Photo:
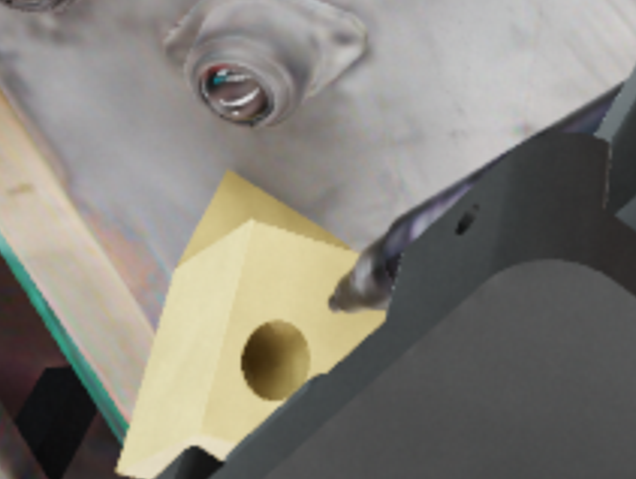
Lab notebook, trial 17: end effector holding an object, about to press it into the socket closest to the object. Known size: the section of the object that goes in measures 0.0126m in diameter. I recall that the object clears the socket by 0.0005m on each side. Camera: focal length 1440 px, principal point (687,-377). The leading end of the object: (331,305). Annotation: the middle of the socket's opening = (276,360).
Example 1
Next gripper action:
Swing the object's rear end 3° toward the camera, pivoting on its leading end. Move the object 4.0 mm down in the image and 6.1 mm toward the camera. Then slide it straight in.
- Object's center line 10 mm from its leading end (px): (360,289)
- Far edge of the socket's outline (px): (307,343)
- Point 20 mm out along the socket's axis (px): (326,334)
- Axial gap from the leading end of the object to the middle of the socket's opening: 14.2 mm
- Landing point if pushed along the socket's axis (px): (296,323)
